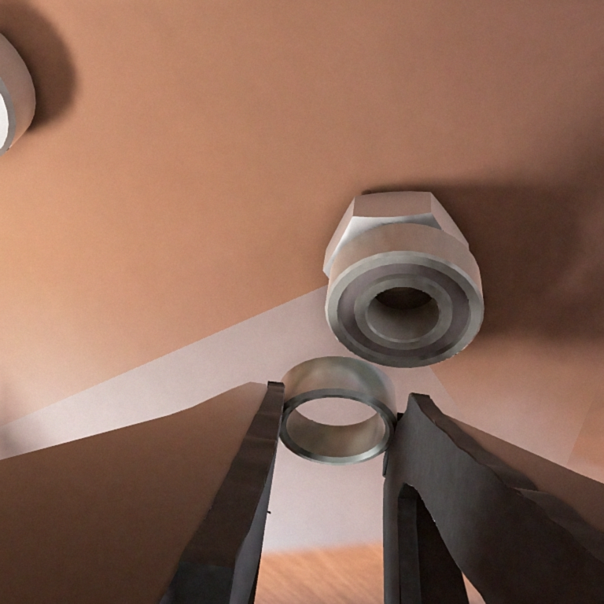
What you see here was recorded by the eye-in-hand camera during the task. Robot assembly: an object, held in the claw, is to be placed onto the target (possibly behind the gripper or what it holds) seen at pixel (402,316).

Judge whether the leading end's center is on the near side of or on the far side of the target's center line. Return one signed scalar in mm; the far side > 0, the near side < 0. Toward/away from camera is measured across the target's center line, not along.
14

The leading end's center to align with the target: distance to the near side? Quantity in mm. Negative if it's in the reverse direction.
14

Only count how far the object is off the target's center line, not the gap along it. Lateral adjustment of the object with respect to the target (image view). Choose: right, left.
Right

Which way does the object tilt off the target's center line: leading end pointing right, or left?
Left

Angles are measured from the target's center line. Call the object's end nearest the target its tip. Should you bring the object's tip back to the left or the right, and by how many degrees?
The right, 4°
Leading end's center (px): x=336, y=393
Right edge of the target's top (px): x=483, y=324
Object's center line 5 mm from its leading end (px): x=335, y=420
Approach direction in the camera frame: [0.14, -0.65, 0.75]
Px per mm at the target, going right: 7.4
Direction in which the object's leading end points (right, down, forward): [0.07, -0.67, 0.74]
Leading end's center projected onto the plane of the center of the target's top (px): x=338, y=378
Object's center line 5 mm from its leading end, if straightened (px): x=333, y=419
